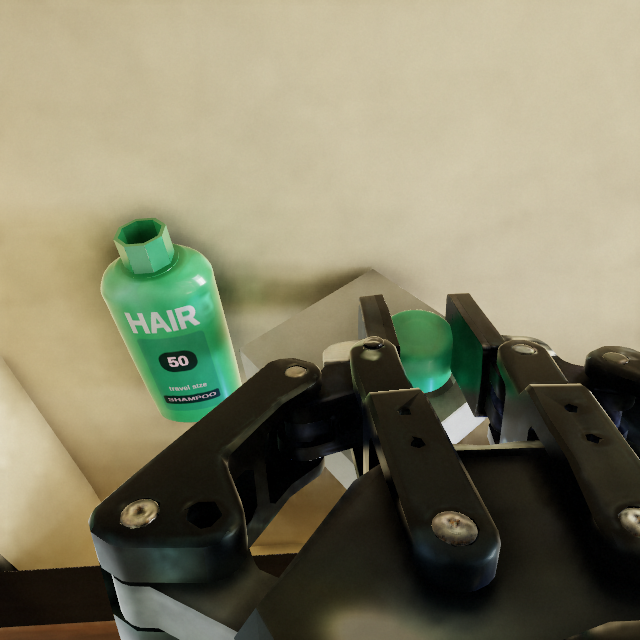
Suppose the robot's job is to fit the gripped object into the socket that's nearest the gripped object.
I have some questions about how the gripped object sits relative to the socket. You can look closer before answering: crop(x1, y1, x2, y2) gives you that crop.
crop(340, 290, 520, 470)
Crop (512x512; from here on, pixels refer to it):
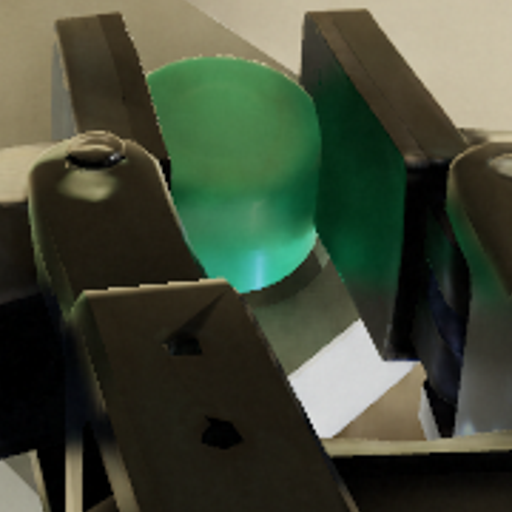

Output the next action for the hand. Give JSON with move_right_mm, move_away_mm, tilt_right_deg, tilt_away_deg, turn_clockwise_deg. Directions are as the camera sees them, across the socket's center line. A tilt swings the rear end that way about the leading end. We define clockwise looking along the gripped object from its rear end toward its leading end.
{"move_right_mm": 1.9, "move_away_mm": 4.3, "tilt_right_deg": 0, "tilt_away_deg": -1, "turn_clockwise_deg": 0}

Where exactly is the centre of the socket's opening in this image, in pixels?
(227, 228)

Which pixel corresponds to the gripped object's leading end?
(211, 216)

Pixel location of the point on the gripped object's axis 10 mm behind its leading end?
(216, 154)

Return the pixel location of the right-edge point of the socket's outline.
(332, 238)

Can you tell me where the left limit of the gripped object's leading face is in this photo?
(108, 206)

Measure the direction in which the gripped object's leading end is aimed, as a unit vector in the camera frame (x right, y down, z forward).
[0.07, 0.73, 0.68]

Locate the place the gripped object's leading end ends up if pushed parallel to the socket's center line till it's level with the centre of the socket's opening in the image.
(209, 255)
